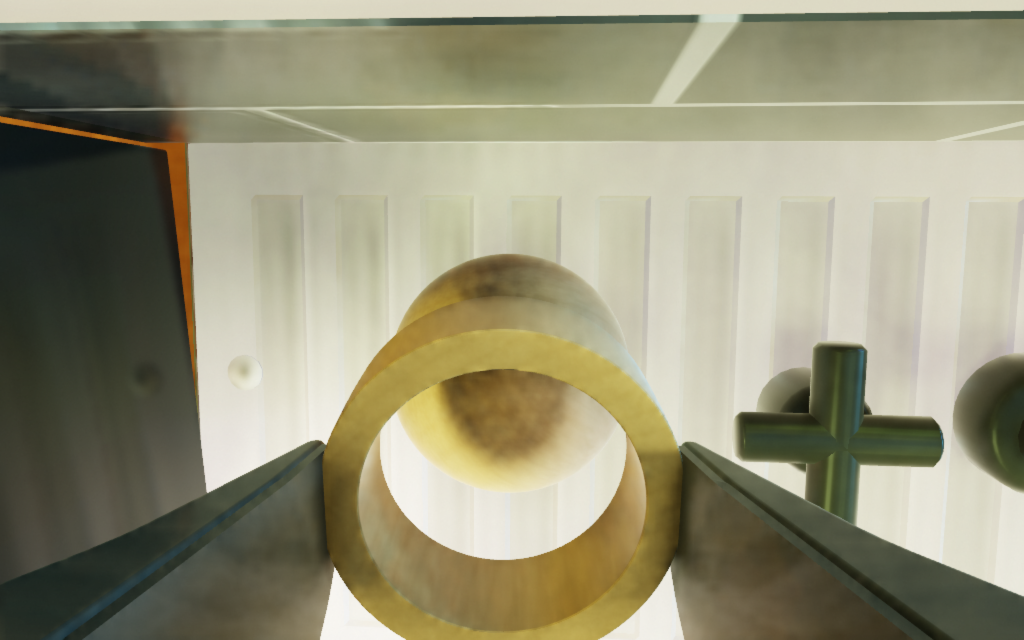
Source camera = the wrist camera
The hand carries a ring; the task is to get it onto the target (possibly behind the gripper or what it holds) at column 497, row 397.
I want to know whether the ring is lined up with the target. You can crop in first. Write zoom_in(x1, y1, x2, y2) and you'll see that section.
zoom_in(150, 80, 710, 640)
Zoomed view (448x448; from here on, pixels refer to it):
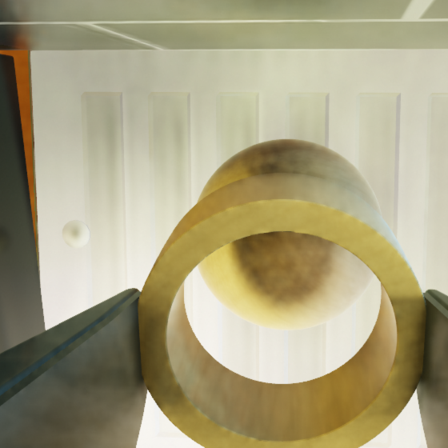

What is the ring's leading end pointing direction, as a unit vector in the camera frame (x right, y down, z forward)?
[-0.01, -0.25, 0.97]

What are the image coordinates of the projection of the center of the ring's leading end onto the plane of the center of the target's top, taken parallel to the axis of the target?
[290, 274]

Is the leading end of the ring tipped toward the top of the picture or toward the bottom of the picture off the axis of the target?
up

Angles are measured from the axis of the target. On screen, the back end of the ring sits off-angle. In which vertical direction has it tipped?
Down

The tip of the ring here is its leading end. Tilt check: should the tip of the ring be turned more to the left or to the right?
right

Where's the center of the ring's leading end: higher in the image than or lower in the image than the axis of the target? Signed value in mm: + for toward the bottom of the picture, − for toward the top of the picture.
3.7

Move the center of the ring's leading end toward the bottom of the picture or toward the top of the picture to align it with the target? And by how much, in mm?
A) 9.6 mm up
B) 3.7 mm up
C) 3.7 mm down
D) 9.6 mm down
B

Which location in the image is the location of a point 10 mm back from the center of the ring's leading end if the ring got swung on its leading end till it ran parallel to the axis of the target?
[276, 315]

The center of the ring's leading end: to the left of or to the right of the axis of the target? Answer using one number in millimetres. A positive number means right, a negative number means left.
2.3

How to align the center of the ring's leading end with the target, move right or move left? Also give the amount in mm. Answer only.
2.3 mm left

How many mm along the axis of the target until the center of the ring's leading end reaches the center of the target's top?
Can't tell exactly when looking along the axis: probably 6 to 19 mm. A side view would settle it.

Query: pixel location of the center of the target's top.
[277, 254]

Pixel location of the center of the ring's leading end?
[282, 295]

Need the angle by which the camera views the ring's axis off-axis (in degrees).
24

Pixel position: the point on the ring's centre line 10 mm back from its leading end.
[282, 323]
